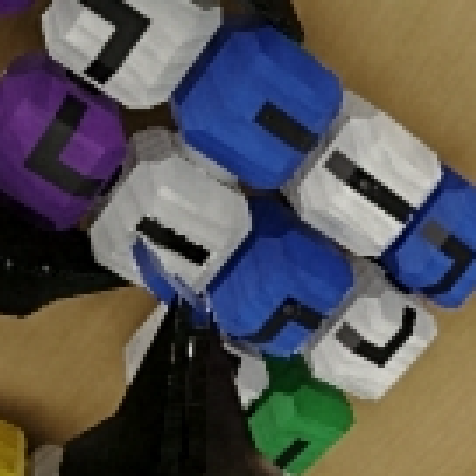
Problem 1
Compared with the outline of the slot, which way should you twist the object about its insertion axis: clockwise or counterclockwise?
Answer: Twist it counterclockwise.
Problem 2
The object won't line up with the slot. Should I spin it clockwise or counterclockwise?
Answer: Spin it 13.0° counterclockwise.
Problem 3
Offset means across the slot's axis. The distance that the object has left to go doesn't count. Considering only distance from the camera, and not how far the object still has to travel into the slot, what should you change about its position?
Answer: Move it closer to the camera
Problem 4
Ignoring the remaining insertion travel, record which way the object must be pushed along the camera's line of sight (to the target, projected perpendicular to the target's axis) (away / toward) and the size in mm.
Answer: Toward, 3 mm
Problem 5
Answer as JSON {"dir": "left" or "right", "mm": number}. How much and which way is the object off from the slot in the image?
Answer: {"dir": "left", "mm": 4}
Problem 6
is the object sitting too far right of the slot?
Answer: no
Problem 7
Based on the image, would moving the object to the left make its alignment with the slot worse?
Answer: Yes
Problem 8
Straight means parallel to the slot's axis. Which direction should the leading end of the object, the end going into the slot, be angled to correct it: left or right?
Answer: right
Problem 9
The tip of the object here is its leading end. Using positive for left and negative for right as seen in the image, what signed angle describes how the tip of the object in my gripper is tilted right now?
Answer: 5.5°
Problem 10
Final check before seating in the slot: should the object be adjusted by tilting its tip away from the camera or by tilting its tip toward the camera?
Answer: It should be adjusted by tilting its tip 8.6° toward the camera.
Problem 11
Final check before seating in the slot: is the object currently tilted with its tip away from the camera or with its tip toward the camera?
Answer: It is tilted with its tip 8.6° away from the camera.
